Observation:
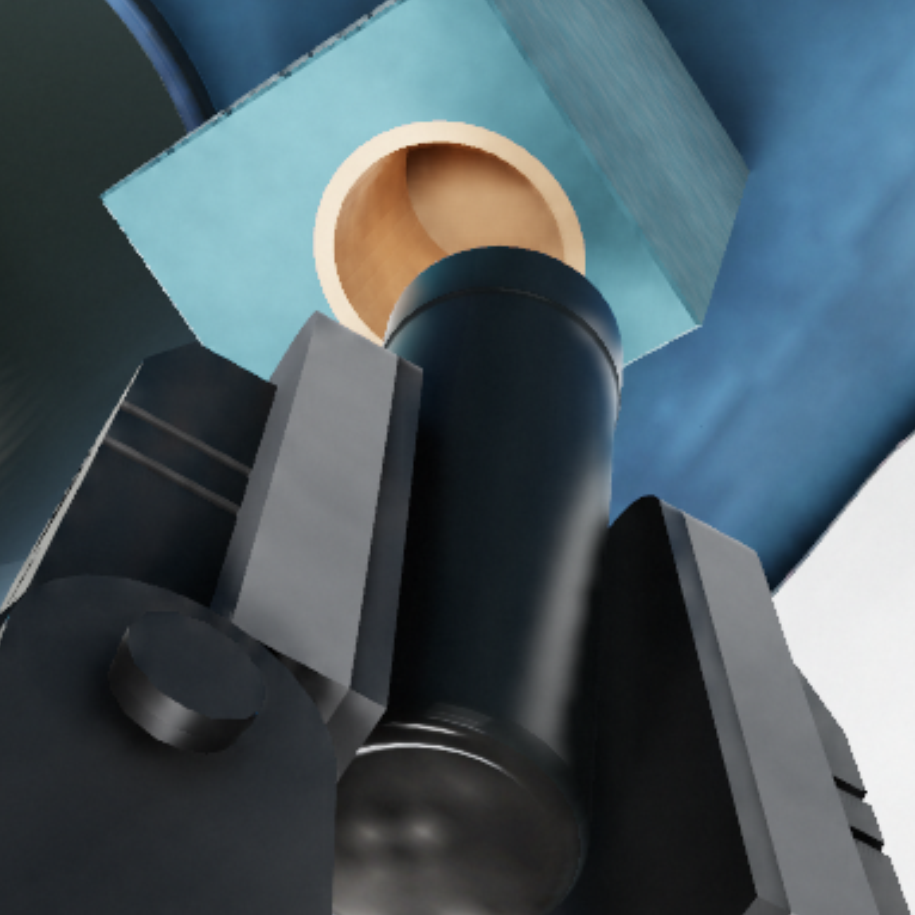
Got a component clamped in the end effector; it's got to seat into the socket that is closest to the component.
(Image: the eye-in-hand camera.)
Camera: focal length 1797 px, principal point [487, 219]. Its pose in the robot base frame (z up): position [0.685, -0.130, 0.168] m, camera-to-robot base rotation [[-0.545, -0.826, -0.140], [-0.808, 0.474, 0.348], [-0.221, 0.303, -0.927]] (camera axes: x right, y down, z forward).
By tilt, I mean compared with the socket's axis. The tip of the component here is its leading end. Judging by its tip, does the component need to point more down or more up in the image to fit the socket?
down
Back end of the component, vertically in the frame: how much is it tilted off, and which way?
8°, down
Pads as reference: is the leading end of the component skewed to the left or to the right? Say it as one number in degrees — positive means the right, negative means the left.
0
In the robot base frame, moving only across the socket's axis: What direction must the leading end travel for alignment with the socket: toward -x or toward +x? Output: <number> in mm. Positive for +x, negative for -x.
4.9
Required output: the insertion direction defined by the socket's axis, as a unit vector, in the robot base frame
[0.00, 0.00, -1.00]
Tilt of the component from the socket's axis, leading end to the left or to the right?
Left
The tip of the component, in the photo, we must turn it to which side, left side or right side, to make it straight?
right
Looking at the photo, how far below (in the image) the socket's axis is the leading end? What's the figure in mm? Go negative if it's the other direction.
0.5
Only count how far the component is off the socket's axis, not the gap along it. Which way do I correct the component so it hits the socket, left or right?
left
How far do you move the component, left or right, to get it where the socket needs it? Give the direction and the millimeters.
7.9 mm left
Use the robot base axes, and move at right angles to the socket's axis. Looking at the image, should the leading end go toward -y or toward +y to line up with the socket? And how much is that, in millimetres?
6.3 mm +y
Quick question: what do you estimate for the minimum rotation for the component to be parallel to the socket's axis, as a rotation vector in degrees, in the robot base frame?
[-2, 11, 0]
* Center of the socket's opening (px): [447, 256]
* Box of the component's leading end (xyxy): [387, 244, 622, 447]
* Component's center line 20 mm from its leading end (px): [476, 525]
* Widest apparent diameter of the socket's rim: 238 px
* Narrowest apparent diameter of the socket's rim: 217 px
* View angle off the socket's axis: 24°
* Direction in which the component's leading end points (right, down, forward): [0.09, -0.45, 0.89]
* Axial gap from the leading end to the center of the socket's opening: 16.1 mm
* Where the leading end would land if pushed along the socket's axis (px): [549, 270]
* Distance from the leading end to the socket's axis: 8.0 mm
